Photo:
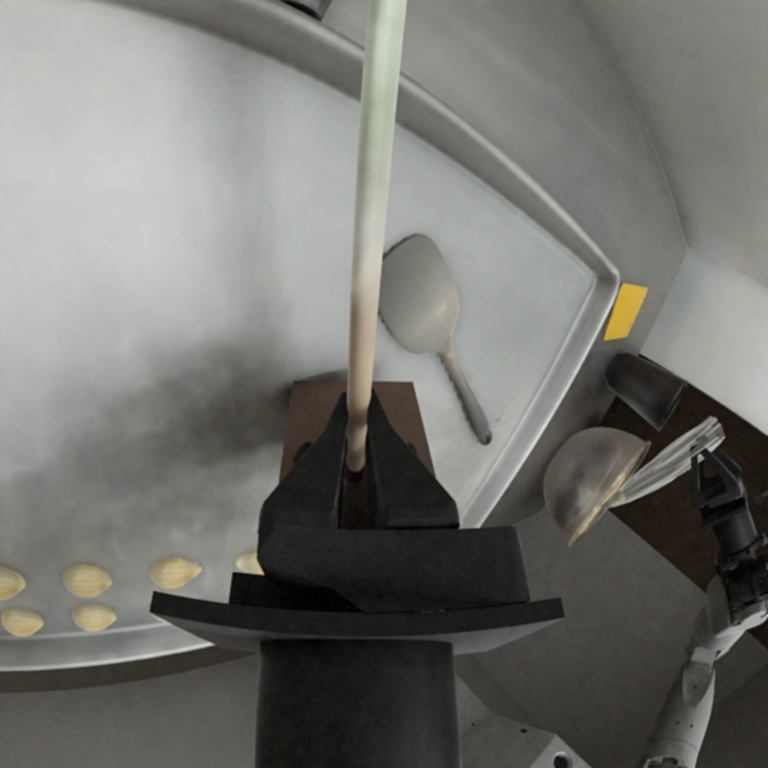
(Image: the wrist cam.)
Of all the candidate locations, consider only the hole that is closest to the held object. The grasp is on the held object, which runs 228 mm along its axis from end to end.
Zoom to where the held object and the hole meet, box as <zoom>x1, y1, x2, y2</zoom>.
<zoom>270, 280, 500, 510</zoom>
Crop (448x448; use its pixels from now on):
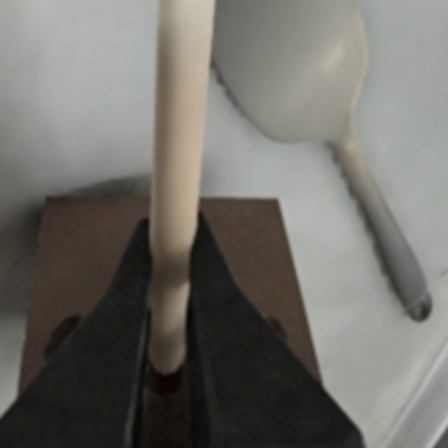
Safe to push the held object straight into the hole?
Not yet. Swing the held object's tail end 7° away from the camera, pivoting on its leading end. Then slide it straight in.
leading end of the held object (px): (167, 349)
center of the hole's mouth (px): (167, 353)
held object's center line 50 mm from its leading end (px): (174, 196)
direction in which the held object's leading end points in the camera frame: [-0.08, 0.73, 0.68]
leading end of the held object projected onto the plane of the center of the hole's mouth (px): (167, 353)
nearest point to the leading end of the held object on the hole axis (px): (167, 350)
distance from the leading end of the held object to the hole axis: 0.3 mm
